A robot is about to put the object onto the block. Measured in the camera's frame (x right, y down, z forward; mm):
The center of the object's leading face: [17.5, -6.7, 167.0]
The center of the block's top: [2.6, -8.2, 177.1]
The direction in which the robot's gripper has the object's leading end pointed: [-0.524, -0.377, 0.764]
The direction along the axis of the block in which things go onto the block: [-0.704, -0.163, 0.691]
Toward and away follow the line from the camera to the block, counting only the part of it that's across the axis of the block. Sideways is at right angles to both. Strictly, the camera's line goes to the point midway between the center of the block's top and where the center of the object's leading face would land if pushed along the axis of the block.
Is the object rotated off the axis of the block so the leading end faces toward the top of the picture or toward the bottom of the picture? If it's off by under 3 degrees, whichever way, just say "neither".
Up
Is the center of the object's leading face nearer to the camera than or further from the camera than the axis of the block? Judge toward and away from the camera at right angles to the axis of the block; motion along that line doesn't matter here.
Further
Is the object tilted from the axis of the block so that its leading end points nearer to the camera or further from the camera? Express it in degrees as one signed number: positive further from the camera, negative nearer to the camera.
9.4
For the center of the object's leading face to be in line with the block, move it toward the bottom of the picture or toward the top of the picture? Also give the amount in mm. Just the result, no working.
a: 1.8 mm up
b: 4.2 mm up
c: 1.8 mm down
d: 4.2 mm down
c
